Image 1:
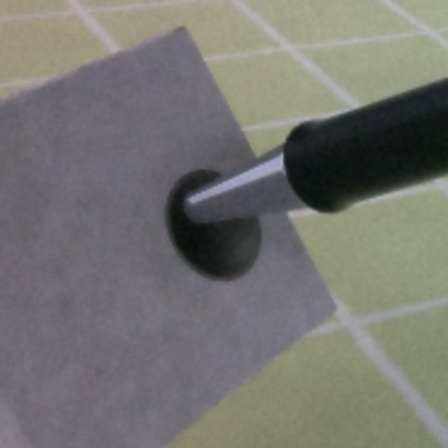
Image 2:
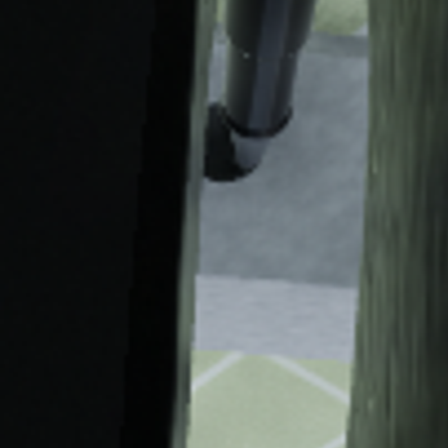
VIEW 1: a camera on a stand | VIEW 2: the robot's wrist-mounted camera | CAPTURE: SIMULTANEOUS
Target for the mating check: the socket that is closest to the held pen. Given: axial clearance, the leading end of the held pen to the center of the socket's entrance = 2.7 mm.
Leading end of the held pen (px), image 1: (195,208)
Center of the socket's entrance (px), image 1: (215,225)
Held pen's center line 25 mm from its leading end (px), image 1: (403,142)
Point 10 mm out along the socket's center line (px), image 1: (290,201)
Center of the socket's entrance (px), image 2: (222,142)
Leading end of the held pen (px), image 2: (249,156)
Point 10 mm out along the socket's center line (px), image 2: (226,111)
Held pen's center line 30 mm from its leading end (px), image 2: (263,49)
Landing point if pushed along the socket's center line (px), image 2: (247,164)
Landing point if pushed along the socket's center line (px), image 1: (175,214)
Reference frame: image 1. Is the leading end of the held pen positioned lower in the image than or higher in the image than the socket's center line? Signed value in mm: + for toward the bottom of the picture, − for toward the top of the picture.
-2.2
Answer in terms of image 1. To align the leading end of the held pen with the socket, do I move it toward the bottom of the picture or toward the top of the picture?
Down
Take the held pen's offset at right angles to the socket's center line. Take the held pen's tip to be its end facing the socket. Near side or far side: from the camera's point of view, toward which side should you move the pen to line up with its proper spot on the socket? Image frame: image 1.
Far side
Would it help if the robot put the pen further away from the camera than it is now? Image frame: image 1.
Yes
